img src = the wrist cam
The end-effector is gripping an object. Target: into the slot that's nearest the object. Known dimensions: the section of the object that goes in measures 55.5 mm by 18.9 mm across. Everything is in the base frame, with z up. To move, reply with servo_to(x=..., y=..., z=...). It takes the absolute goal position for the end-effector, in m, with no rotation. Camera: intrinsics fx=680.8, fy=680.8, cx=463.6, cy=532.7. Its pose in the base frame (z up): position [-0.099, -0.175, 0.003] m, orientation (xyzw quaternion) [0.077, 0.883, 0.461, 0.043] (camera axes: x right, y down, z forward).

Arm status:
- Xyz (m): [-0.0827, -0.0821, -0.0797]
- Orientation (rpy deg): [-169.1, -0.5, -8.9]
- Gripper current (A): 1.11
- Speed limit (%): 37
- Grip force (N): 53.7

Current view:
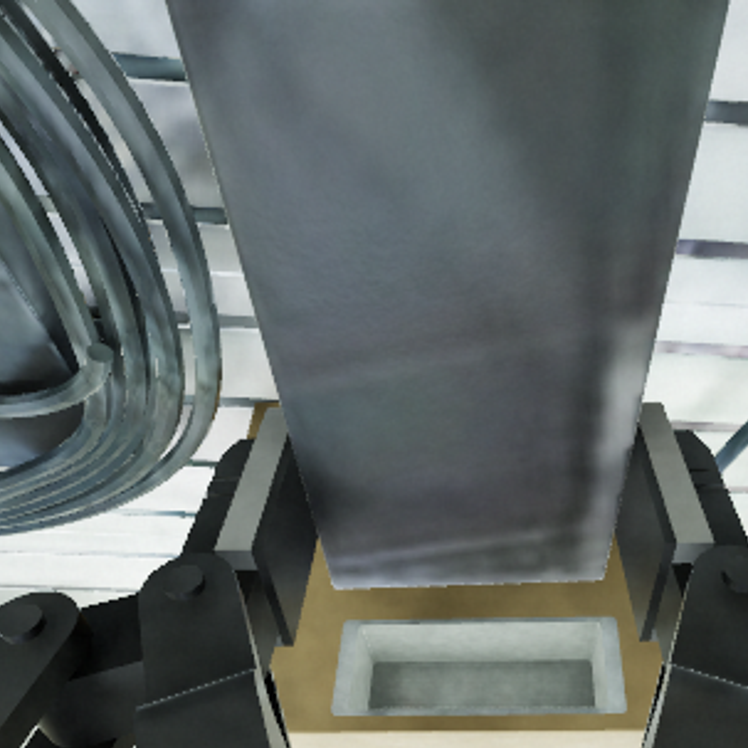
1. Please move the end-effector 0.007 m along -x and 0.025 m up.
servo_to(x=-0.0897, y=-0.0821, z=-0.0547)
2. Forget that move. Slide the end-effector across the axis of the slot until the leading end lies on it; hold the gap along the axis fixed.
servo_to(x=-0.0838, y=-0.0820, z=-0.0650)
